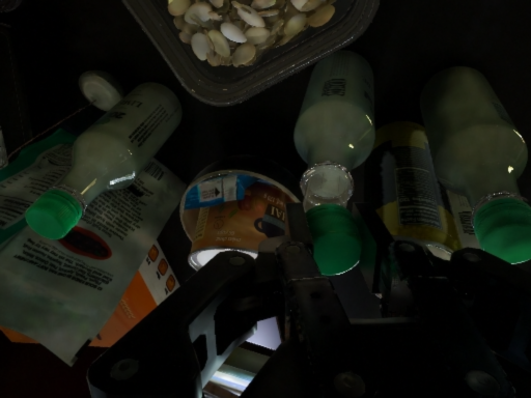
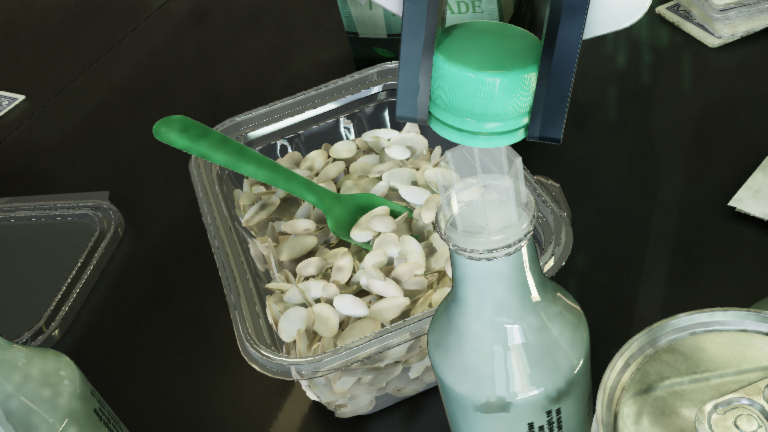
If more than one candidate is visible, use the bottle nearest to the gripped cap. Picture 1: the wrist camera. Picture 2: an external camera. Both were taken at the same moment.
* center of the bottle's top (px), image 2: (477, 164)
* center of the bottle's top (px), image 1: (323, 206)
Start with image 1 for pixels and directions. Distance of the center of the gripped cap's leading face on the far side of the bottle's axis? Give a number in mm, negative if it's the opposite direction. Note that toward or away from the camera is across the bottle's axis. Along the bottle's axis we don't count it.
-0.2
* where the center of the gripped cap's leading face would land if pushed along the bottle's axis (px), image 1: (328, 206)
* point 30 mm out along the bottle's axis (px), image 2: (459, 57)
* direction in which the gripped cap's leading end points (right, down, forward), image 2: [-0.02, 0.76, 0.65]
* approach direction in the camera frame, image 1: [0.20, -0.60, 0.77]
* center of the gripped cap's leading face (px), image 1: (326, 226)
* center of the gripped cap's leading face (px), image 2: (479, 116)
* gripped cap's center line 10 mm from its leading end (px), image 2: (484, 78)
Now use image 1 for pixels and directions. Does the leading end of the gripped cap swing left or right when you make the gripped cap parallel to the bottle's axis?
right
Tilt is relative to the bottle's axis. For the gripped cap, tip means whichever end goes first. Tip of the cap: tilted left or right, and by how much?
Left by 13°
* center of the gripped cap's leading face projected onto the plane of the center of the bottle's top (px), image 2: (486, 163)
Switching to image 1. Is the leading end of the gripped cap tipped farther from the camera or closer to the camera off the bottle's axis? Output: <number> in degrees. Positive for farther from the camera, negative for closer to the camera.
4
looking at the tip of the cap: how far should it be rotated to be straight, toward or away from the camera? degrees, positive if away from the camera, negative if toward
-4°
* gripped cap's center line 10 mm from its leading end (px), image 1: (329, 241)
